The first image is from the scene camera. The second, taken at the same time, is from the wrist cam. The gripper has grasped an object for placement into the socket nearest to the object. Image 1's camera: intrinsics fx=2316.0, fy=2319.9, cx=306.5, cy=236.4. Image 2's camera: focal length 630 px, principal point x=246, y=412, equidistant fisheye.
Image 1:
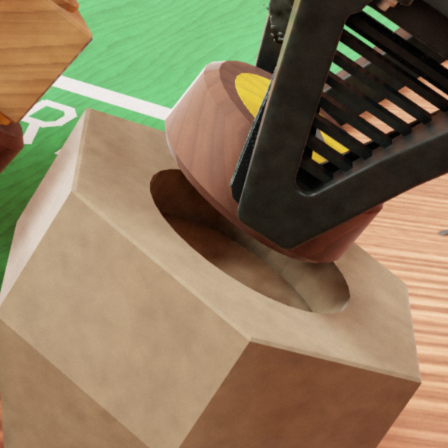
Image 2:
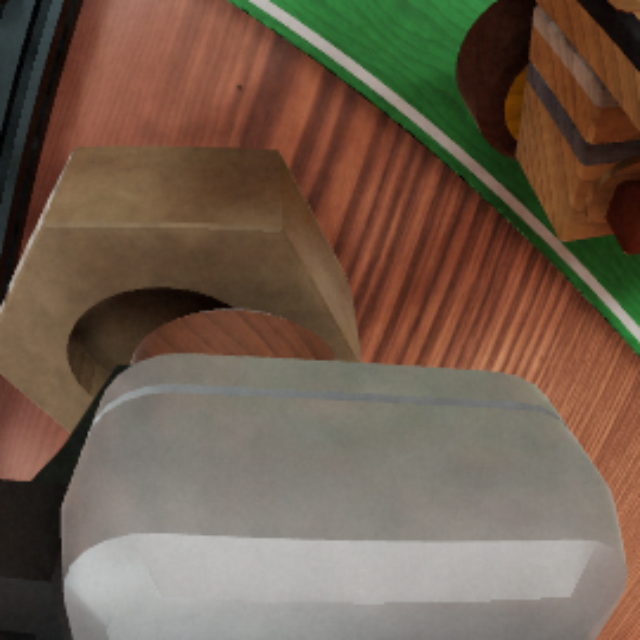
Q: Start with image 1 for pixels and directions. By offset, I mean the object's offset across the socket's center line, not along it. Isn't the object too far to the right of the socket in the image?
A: No

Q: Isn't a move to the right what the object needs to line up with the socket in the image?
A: Yes
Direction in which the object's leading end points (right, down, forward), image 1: [-0.61, 0.73, 0.32]

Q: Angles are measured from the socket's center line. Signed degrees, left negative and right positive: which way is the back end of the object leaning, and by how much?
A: +6°

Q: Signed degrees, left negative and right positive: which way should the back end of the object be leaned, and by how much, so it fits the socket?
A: -6°
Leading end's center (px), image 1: x=248, y=192
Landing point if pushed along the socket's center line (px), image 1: x=241, y=204
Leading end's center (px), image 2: x=235, y=370
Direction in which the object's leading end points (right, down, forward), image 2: [0.03, -0.85, 0.52]
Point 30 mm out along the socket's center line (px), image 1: x=320, y=133
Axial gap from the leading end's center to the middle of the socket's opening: 3.4 mm
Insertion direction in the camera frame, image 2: [0.01, -0.80, 0.61]
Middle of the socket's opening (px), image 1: x=251, y=239
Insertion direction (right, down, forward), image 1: [-0.52, 0.79, 0.33]

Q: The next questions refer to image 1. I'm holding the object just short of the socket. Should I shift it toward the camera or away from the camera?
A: I should shift it toward the camera.

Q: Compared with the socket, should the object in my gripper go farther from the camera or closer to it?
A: It should go closer to the camera.
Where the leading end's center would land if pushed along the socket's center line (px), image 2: x=236, y=360
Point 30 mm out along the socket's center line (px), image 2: x=157, y=463
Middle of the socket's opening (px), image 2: x=167, y=364

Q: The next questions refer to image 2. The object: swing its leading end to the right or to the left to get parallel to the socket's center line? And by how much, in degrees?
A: 1 degree left

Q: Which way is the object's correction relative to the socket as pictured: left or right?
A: Left
